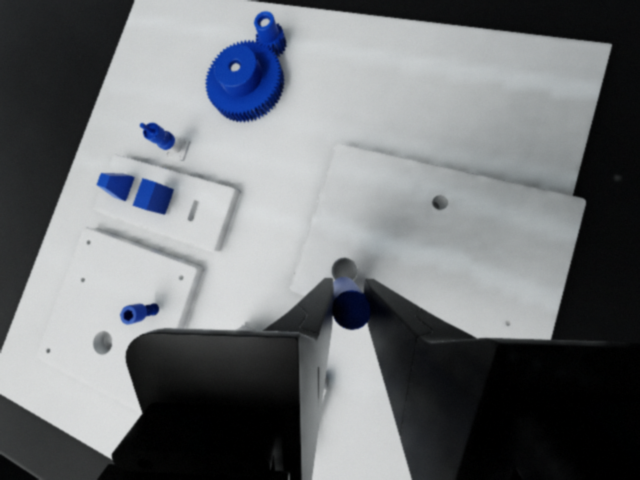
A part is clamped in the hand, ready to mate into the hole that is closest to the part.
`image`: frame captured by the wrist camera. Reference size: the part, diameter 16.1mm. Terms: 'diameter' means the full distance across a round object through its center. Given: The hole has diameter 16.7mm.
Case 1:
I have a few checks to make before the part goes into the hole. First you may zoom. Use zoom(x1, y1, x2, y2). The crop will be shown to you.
zoom(280, 230, 390, 340)
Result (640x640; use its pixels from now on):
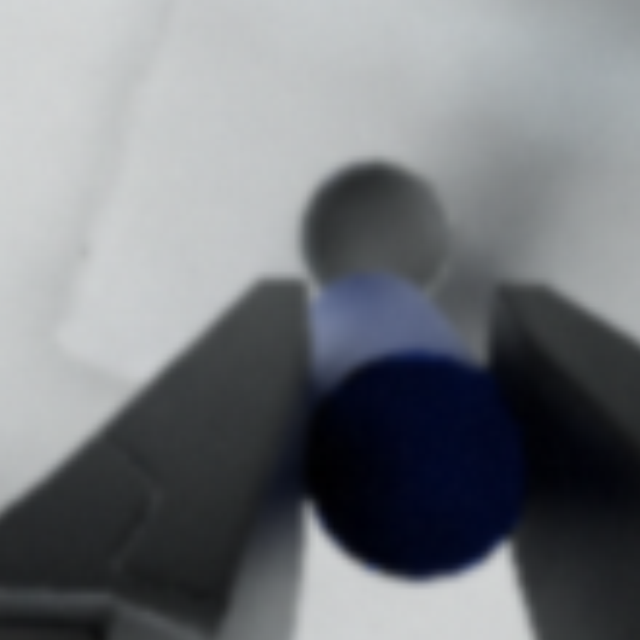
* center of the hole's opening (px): [377, 237]
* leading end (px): [372, 346]
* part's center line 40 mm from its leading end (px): [405, 436]
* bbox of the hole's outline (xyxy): [301, 161, 454, 313]
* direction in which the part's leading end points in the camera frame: [0.04, 0.05, 1.00]
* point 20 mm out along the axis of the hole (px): [369, 245]
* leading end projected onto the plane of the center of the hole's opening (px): [372, 344]
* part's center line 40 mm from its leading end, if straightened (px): [350, 408]
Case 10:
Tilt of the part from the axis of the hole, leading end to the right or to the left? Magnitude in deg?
left, 6°
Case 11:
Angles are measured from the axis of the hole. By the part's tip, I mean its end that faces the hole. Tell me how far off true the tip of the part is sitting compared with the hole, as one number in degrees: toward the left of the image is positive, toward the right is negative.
6°
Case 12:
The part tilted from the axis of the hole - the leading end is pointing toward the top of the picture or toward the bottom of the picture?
up
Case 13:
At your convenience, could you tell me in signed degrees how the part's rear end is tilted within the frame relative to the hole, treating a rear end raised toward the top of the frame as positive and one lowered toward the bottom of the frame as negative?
-3°
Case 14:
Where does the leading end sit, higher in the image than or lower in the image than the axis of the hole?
lower
